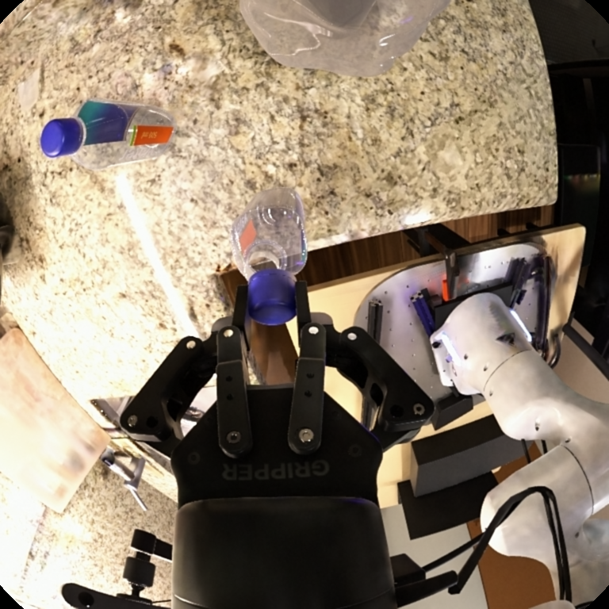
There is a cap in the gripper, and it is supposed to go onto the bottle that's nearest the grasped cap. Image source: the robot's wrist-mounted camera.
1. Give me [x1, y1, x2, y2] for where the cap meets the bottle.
[220, 230, 330, 340]
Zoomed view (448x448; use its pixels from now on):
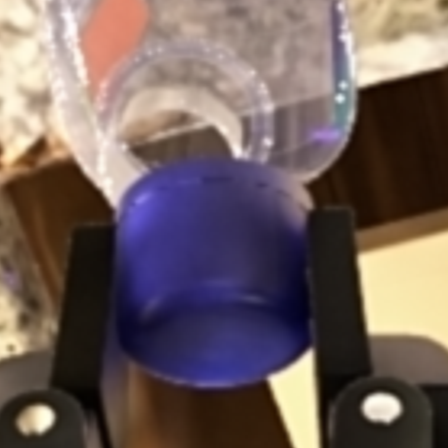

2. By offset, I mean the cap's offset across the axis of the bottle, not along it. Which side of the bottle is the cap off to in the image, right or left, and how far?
Right, 8.2 mm

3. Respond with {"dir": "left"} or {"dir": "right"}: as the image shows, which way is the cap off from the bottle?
{"dir": "right"}

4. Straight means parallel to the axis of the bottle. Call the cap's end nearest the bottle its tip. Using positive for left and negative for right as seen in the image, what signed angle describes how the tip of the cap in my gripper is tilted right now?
10°

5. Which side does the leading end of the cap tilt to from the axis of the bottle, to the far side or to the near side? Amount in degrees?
27° to the near side
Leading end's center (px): [214, 215]
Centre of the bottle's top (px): [172, 169]
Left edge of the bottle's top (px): [97, 154]
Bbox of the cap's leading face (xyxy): [115, 155, 313, 267]
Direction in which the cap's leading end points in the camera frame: [-0.08, -0.87, 0.49]
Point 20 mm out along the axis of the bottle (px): [158, 225]
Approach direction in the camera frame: [-0.02, -0.53, 0.85]
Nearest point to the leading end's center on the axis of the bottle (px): [161, 212]
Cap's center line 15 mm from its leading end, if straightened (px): [207, 263]
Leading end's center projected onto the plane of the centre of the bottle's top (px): [221, 171]
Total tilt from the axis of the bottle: 29°
